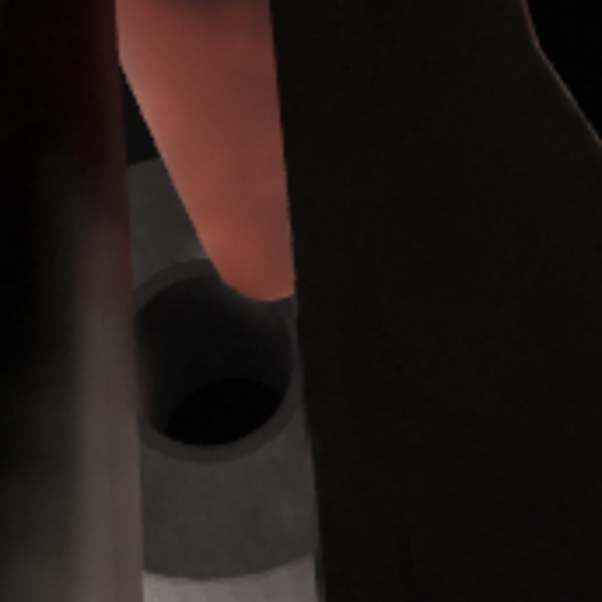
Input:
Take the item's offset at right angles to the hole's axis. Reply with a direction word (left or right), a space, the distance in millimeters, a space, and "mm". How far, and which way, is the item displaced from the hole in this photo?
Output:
right 5 mm

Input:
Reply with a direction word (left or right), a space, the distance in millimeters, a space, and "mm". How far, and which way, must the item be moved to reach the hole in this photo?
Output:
left 5 mm

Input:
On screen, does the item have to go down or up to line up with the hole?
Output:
Down

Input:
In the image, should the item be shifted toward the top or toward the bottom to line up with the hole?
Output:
Toward the bottom

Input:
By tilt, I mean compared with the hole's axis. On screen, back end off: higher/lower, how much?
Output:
Higher, 5°

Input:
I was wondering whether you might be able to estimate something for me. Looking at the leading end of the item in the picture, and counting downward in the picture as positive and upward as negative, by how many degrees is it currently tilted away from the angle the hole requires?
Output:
+5°

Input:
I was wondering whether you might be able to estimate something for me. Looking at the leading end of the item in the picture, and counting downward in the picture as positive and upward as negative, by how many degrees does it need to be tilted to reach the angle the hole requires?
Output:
-5°
